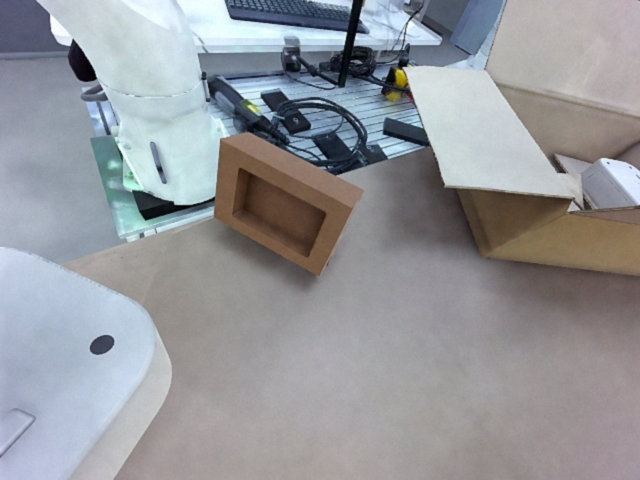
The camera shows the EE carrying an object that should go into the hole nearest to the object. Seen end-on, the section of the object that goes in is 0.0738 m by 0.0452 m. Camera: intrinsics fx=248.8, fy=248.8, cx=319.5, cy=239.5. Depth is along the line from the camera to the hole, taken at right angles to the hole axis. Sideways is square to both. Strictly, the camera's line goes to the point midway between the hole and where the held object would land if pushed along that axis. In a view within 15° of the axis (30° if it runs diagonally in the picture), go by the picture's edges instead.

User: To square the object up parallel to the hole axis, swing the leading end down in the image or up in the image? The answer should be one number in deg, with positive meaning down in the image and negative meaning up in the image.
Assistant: 11
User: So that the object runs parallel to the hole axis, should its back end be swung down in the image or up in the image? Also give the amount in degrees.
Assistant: Up, 11 deg
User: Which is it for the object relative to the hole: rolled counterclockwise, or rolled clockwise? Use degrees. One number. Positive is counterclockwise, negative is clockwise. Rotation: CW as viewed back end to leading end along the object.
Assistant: -3
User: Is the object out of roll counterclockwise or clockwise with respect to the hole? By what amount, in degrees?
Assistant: Clockwise, 3 deg
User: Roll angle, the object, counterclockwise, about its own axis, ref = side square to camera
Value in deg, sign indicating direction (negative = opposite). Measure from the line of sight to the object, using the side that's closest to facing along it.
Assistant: 30
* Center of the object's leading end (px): (103, 303)
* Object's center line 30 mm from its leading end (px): (17, 383)
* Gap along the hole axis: 119.7 mm
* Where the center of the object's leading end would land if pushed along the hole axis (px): (266, 197)
